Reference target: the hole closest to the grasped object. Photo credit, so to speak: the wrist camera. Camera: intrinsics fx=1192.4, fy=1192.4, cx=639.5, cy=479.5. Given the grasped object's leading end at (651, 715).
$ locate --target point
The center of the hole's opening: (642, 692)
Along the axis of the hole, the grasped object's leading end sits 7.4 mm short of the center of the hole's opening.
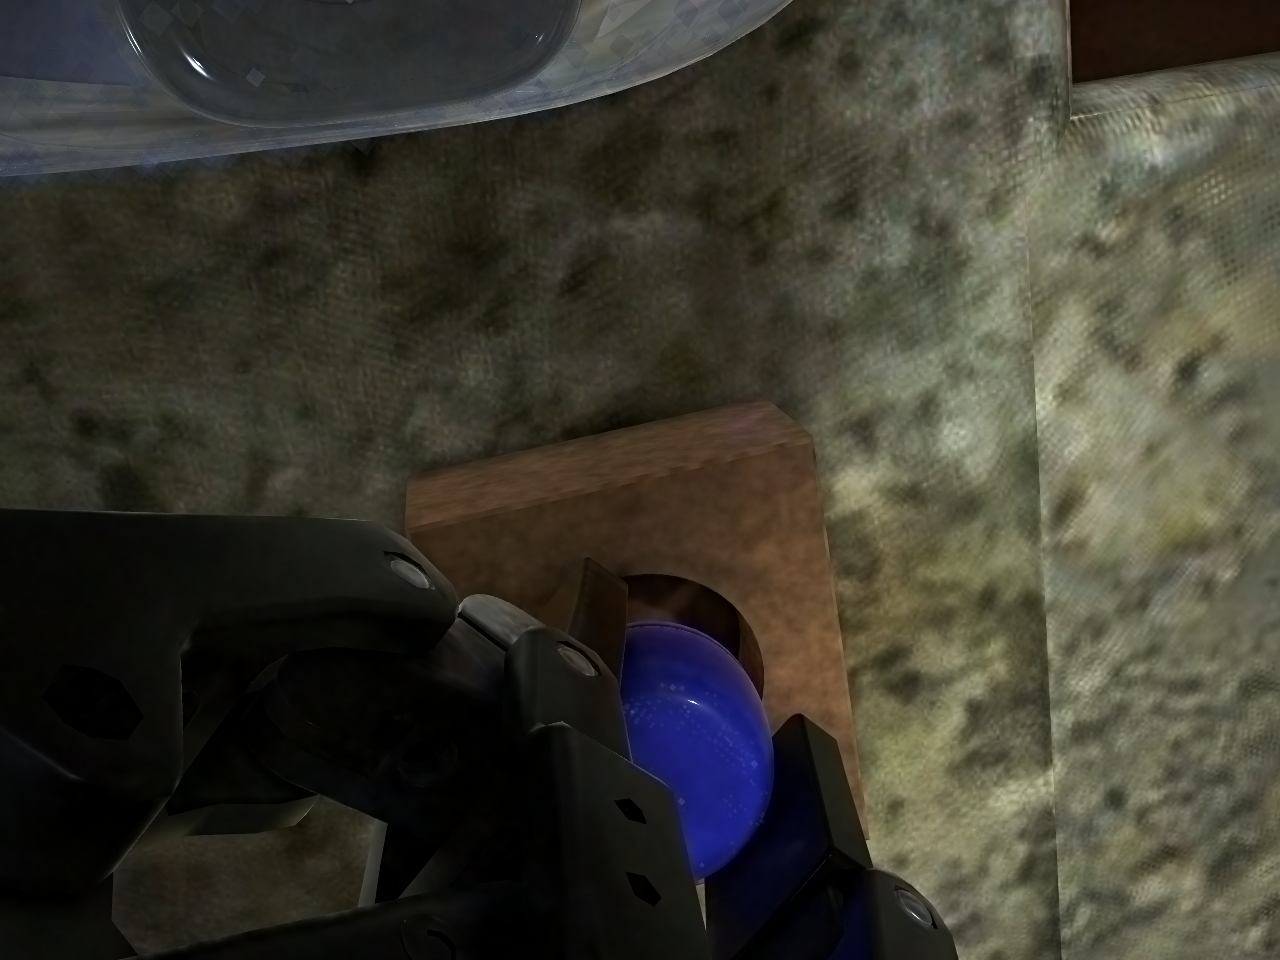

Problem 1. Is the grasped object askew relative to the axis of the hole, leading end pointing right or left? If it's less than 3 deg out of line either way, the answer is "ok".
right
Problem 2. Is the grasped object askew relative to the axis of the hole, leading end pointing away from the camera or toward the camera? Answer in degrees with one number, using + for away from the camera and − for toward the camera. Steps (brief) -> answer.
Leading end at (651, 715)
10 mm back along its center line: (652, 746)
If it were straight, that would be at (665, 751)
The difference has a component of 9.0 px toward the camera
At about 6.68 px/mm, that's 9.0 / 6.68 = 1.3 mm
Its tail end leans asin(1.3 / 10) = 7° that way, so its leading end points away from the camera
Answer: +7
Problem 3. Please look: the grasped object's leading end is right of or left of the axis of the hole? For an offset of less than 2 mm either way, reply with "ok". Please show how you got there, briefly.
Leading end at (651, 715), hole at (642, 692)
Gap along the axis ≈ 7.4 mm
Pushed straight in, it lands at (642, 691)
Its miss has a component of 0.3 px right
Scale that way ≈ 6.9 px/mm
Offset = 0.3 / 6.9 = 0.0 mm
Answer: ok
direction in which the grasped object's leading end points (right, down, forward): [0.01, -0.21, 0.98]
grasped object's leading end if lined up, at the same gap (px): (651, 716)
